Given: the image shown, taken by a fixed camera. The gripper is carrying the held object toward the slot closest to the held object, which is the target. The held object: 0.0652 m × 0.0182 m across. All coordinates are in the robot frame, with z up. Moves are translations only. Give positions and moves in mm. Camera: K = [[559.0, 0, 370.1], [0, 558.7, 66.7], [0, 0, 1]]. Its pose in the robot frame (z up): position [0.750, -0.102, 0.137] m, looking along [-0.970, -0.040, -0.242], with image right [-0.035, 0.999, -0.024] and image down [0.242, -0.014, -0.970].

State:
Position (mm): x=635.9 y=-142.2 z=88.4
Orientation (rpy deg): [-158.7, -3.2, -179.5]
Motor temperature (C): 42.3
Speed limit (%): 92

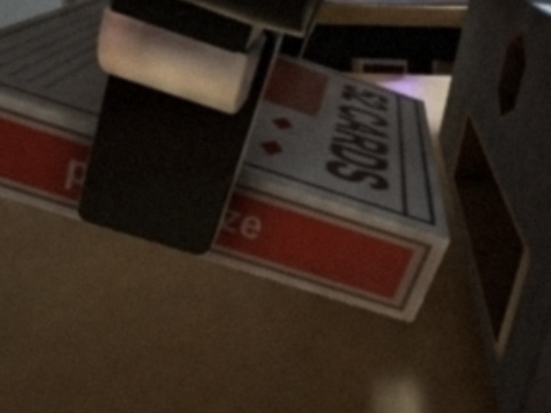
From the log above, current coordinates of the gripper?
x=635.9 y=-142.2 z=88.4
